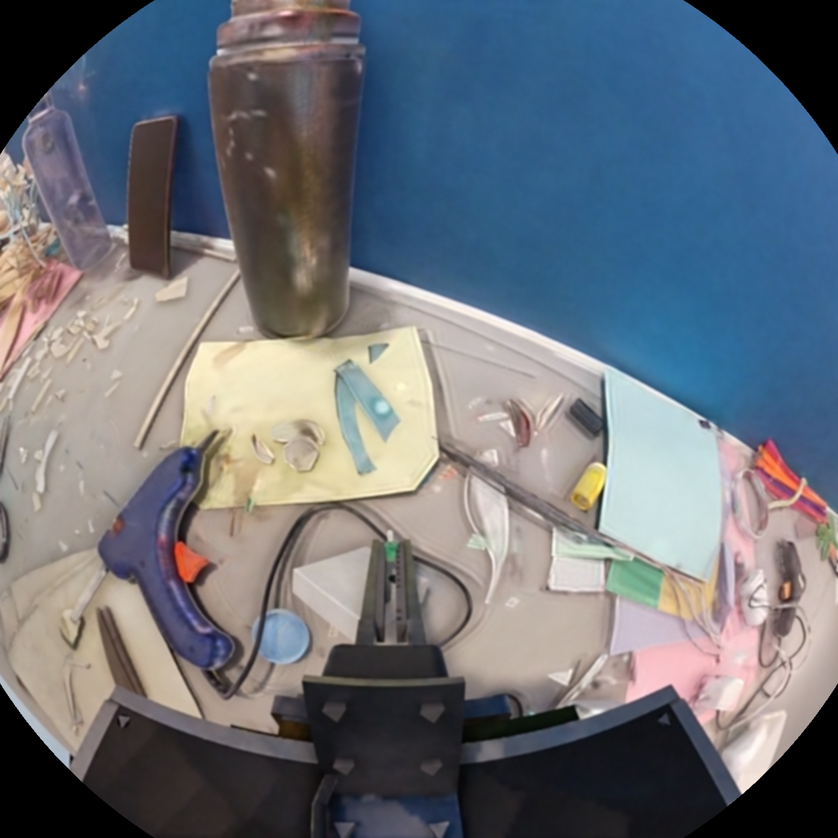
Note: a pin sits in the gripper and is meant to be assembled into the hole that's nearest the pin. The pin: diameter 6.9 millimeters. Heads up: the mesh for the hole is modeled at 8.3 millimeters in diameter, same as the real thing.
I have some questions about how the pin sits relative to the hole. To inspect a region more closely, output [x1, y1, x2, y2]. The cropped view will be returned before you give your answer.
[350, 530, 450, 630]
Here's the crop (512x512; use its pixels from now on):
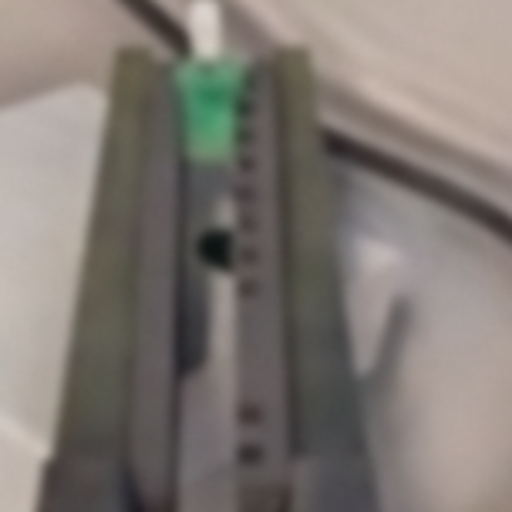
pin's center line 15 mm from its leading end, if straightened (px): (241, 6)
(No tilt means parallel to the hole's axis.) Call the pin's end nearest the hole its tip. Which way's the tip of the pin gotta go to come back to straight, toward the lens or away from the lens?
Toward
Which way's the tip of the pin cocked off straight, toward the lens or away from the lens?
Away
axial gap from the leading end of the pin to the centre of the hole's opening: 10.9 mm
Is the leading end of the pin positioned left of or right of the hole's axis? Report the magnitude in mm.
left, 5.2 mm
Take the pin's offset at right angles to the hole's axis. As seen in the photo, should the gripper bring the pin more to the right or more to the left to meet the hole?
It should bring it more to the right.
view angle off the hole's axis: 58 degrees
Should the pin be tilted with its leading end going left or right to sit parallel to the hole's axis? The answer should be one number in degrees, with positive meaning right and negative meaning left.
-11
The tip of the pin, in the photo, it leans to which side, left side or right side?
right
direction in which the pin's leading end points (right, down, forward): [0.02, 0.96, 0.27]
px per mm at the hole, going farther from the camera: 5.2
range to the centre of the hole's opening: 17.8 cm
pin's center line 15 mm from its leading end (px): (205, 18)
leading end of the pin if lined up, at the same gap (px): (266, 160)
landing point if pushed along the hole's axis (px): (197, 235)
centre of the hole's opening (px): (247, 253)
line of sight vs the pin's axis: 51 degrees
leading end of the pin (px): (215, 142)
